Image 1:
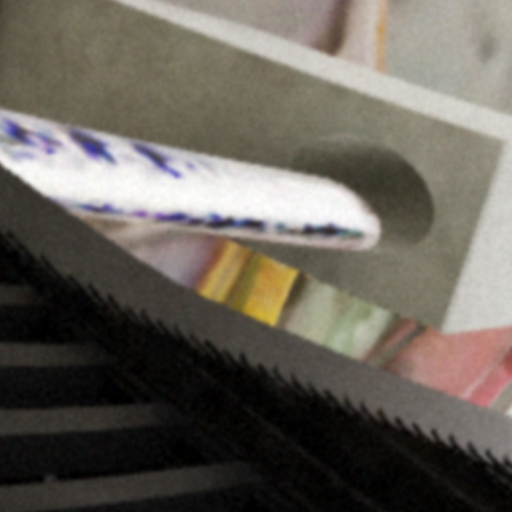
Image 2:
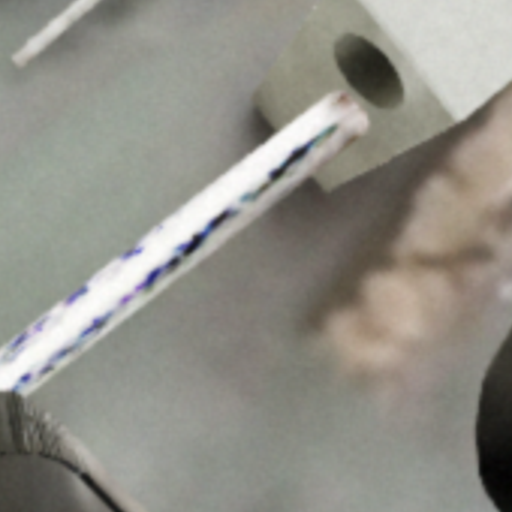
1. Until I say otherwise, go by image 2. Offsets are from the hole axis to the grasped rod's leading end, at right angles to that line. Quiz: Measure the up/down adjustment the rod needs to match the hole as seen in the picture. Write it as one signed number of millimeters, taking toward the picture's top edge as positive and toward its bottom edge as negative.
+2.4 mm
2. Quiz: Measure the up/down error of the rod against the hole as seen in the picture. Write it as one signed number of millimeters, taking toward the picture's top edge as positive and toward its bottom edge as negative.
-2.4 mm
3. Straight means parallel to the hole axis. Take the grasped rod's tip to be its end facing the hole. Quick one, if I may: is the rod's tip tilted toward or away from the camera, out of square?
Toward
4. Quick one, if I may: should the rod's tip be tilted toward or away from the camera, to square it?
Away
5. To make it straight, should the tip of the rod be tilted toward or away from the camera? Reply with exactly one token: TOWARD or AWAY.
AWAY
